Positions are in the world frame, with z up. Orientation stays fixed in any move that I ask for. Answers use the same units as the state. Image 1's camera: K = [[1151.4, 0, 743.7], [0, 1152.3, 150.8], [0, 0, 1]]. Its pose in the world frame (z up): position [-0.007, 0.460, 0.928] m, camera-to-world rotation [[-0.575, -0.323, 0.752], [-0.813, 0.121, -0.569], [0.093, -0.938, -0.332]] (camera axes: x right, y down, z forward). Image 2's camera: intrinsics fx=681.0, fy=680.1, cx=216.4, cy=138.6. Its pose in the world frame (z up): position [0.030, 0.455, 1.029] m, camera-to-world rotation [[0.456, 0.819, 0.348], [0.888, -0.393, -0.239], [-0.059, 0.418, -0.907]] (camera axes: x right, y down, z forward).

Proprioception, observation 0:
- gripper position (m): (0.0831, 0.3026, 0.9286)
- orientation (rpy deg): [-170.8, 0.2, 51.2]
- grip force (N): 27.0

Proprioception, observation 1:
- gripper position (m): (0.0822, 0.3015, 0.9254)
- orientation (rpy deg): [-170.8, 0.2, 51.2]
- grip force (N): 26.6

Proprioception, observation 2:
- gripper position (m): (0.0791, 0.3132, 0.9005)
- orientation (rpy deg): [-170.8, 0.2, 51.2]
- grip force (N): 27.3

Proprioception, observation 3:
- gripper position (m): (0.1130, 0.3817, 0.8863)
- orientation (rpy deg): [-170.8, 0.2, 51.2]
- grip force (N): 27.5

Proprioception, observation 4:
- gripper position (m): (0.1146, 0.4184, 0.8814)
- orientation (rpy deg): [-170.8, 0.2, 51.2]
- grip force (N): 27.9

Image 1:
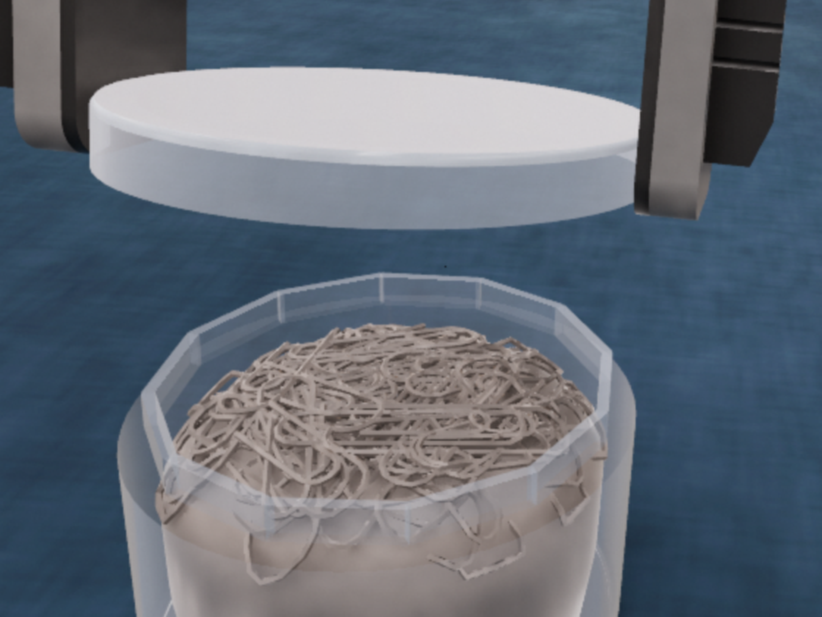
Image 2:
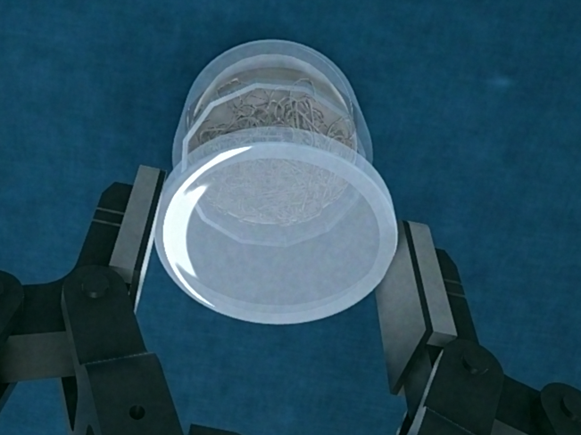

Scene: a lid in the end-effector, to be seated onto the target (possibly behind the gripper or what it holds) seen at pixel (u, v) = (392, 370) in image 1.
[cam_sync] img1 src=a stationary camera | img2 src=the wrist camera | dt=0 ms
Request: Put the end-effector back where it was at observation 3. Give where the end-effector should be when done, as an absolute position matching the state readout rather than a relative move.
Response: (0.1130, 0.3817, 0.8863)

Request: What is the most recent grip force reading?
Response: 27.9 N

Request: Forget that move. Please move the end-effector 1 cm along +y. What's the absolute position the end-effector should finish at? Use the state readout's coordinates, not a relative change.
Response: (0.1146, 0.4284, 0.8814)
